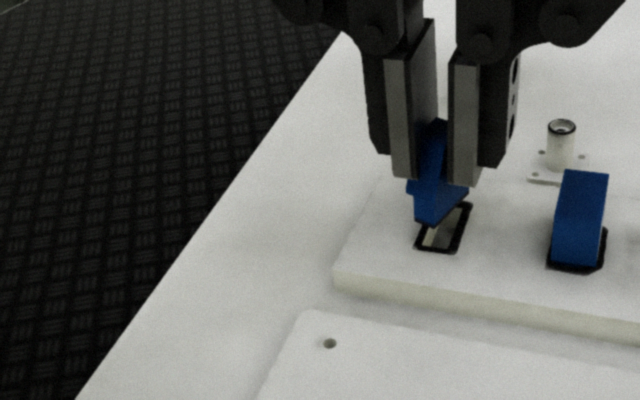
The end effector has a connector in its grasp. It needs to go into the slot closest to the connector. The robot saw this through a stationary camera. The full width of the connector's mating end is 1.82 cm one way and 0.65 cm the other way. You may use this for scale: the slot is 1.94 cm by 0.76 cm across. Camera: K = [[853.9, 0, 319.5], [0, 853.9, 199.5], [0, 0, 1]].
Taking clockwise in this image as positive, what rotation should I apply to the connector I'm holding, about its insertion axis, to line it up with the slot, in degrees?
-18°

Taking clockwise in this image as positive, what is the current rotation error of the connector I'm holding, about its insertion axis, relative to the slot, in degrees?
+18°

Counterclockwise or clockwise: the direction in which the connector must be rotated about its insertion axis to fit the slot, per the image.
counterclockwise

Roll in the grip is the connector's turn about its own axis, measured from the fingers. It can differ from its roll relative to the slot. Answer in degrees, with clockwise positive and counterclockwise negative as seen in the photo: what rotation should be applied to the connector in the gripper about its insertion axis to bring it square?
-18°

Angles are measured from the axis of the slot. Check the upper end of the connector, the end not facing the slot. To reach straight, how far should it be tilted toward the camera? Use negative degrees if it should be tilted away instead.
-2°
